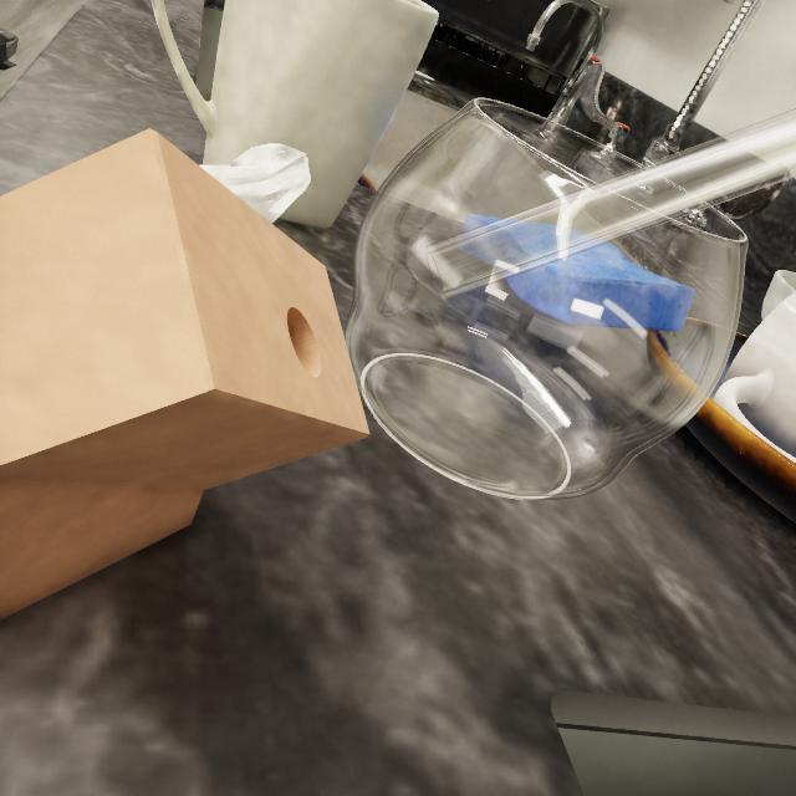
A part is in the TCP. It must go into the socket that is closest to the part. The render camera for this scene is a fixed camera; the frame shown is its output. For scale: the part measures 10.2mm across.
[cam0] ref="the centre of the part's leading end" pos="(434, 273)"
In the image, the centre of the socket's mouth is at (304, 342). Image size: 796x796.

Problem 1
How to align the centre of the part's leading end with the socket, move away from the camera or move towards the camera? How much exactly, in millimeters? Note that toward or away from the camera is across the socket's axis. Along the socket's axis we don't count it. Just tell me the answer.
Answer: away, 1.0 mm
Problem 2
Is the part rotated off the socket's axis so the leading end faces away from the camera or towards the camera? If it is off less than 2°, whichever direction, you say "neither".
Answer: neither
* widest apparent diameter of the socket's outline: 74 px
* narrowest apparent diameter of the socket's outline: 23 px
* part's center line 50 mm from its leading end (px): (720, 170)
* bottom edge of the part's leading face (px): (444, 300)
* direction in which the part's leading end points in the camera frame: [-0.92, 0.30, 0.23]
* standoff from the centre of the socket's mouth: 27.7 mm
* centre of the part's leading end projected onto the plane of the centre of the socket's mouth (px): (296, 324)
